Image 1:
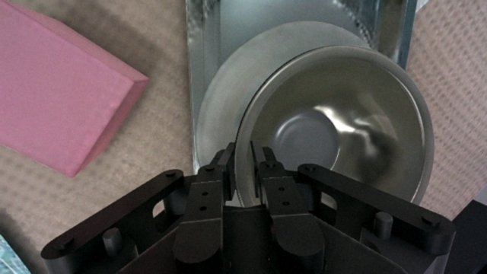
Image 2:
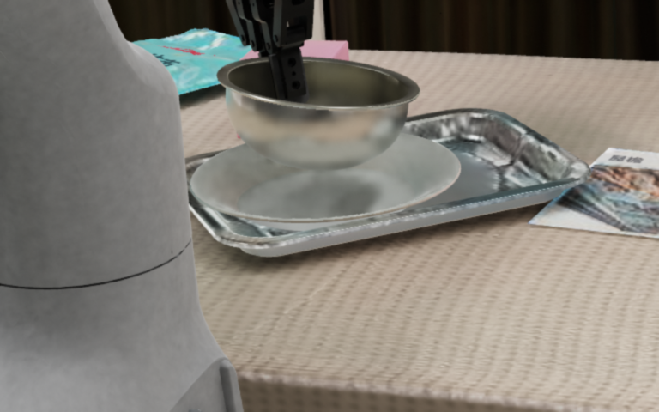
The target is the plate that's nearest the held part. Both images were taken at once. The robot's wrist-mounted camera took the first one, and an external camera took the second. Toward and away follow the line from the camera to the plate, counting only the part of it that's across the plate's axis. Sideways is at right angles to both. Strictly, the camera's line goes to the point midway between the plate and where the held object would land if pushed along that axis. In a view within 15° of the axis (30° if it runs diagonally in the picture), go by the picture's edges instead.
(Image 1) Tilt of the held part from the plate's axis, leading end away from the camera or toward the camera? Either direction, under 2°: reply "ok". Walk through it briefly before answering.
If it were straight, the held part would be seen about 32° from end-on
It's seen about 28° from end-on
Its tail end leans 32 - 28 = 4° toward the camera, so its leading end points away from the camera
Answer: Away

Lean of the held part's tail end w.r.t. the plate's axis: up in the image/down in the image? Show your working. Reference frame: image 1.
Leading end at (304, 147)
50 mm back along its center line: (340, 159)
If it were straight, that would be at (339, 171)
The difference has a component of 10.8 px up in the image
At about 1.61 px/mm, that's 10.8 / 1.61 = 6.7 mm
Its tail end leans asin(6.7 / 50) = 8° that way, so its leading end points down in the image
Answer: Up
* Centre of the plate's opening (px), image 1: (304, 136)
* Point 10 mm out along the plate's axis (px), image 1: (309, 139)
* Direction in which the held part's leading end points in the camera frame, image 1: [-0.20, -0.10, 0.97]
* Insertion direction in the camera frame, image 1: [-0.20, -0.26, 0.94]
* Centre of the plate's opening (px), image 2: (324, 171)
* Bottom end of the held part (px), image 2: (312, 156)
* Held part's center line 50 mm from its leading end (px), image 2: (318, 85)
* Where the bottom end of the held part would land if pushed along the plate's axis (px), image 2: (313, 171)
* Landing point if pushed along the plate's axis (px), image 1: (298, 143)
